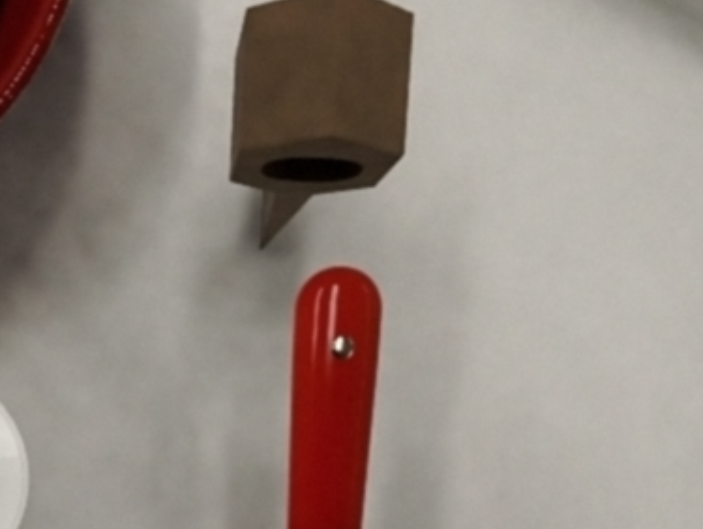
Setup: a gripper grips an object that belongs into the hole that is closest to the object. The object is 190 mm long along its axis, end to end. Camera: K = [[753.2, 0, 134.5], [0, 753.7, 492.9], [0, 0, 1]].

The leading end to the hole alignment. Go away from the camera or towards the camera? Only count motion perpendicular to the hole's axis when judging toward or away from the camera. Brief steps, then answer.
Leading end at (340, 266), hole at (311, 170)
Gap along the axis ≈ 21.0 mm
Pushed straight in, it lands at (347, 159)
Its miss has a component of 9.0 px towards the camera
Scale that way ≈ 1.71 px/mm
Offset = 9.0 / 1.71 = 5.3 mm
So: away

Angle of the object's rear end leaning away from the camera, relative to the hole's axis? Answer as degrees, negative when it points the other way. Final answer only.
4

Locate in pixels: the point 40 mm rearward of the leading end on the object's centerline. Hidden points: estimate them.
(327, 462)

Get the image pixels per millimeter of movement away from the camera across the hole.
1.6

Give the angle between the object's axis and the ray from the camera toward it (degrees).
81°

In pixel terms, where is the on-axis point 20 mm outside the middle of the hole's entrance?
(305, 267)

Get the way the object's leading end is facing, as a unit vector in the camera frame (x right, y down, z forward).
[0.03, -0.99, -0.14]

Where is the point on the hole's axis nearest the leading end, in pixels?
(305, 272)
